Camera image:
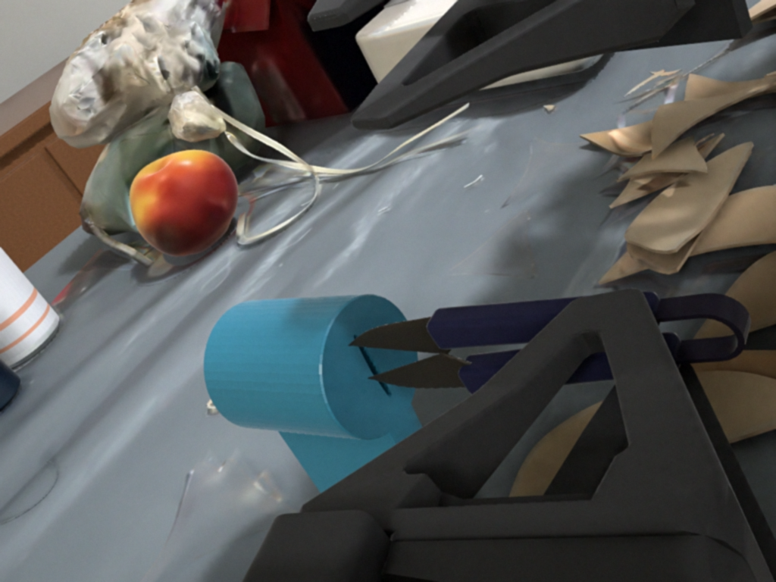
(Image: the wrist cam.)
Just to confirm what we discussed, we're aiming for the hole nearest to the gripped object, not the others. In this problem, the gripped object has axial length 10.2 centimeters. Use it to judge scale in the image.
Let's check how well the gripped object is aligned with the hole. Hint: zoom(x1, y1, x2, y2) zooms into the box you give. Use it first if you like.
zoom(210, 160, 600, 550)
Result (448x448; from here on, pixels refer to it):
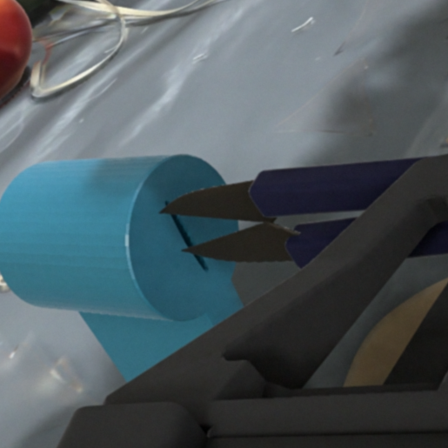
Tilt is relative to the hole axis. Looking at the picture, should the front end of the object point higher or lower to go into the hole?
higher
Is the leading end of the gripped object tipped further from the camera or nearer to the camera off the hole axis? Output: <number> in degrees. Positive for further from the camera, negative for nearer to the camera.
1
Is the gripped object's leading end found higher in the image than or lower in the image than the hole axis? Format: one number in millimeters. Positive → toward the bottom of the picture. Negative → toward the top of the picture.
-1
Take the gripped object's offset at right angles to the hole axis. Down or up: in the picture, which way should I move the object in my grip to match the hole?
down
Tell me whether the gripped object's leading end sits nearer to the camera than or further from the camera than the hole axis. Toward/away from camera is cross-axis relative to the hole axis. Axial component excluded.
nearer
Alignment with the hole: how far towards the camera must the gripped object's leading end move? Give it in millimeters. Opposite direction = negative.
-9
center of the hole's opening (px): (187, 237)
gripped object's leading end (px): (169, 231)
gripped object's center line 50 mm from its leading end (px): (348, 215)
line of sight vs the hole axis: 48°
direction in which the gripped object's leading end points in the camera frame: [-0.74, 0.12, 0.67]
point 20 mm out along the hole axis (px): (252, 238)
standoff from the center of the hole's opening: 2 mm
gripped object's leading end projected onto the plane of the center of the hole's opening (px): (162, 231)
